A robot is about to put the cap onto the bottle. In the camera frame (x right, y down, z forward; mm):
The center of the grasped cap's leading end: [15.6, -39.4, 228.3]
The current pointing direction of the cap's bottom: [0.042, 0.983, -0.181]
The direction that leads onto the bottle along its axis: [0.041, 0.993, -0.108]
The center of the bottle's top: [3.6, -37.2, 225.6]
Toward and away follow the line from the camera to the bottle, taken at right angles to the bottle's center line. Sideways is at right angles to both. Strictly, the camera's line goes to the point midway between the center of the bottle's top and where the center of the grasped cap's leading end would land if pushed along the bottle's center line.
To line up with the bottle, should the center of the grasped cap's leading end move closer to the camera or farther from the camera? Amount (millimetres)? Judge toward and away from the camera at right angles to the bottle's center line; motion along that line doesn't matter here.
closer, 3 mm
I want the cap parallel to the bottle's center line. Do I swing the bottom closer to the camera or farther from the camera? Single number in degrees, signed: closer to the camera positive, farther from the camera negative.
-4.2
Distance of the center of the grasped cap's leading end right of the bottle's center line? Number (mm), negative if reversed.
+12
